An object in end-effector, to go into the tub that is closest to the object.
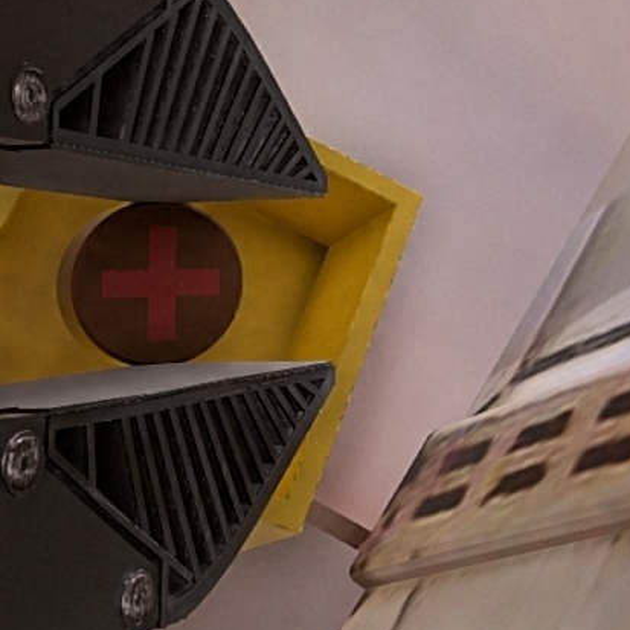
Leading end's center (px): (143, 284)
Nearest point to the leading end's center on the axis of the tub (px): (218, 255)
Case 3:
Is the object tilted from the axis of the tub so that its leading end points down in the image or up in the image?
Up
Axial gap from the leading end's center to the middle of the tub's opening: 0.0108 m
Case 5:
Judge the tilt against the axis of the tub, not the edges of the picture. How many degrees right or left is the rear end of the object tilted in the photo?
5° right.
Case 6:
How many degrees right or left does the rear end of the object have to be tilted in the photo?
5° left.
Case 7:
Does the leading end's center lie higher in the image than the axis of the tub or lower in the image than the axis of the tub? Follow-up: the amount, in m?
Lower, 0.0064 m
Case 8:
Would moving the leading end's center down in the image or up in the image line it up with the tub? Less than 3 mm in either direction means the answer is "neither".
Up
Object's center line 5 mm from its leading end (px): (156, 283)
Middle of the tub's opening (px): (191, 274)
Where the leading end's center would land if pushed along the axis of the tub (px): (118, 302)
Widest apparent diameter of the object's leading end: 172 px
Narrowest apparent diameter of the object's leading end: 163 px
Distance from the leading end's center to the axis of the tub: 0.0114 m
